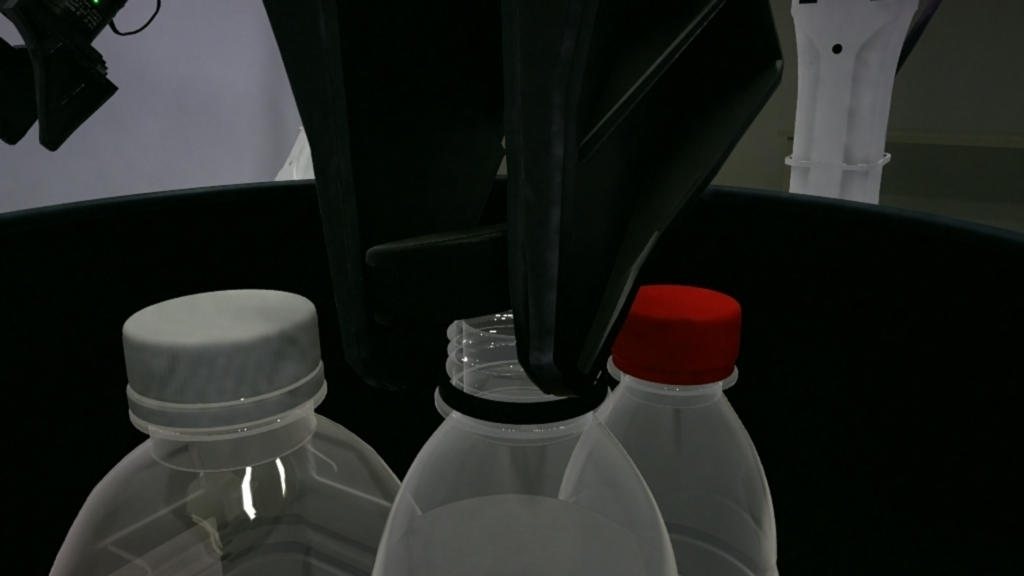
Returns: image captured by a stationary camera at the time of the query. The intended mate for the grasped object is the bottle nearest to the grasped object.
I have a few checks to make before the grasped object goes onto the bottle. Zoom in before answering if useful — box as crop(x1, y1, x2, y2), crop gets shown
crop(280, 30, 760, 510)
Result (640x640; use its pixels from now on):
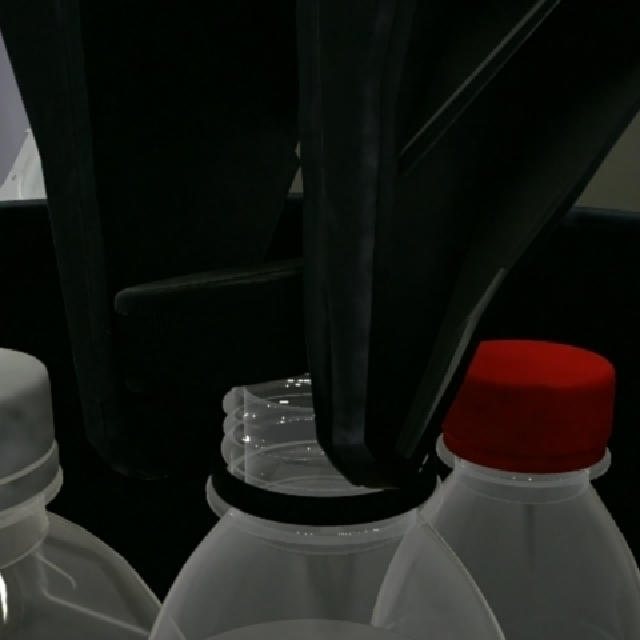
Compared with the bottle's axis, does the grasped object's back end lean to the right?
No
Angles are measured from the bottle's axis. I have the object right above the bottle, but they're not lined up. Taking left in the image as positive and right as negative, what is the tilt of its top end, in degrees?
8.7°
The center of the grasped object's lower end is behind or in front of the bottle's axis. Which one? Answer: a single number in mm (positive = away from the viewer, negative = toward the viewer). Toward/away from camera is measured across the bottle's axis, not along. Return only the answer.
-9.7
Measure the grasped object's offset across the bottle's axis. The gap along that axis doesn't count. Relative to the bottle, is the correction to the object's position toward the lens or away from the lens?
Away from the lens
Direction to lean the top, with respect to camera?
Toward the camera.
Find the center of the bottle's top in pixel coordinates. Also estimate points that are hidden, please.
(325, 380)
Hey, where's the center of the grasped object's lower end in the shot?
(250, 365)
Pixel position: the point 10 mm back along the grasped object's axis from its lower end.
(236, 284)
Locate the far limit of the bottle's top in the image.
(322, 354)
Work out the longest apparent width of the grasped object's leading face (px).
249 px
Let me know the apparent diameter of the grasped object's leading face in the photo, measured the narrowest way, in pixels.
36 px
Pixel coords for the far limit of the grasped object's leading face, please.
(256, 348)
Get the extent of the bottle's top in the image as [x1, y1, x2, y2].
[233, 355, 418, 411]
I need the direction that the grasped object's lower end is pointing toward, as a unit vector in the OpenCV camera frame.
[0.15, 0.98, 0.13]
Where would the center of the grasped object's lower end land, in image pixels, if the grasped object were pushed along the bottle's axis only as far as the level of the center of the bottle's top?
(250, 405)
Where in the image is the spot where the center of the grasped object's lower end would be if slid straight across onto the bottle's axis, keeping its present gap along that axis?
(325, 343)
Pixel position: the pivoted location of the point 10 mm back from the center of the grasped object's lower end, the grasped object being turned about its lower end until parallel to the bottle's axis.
(248, 285)
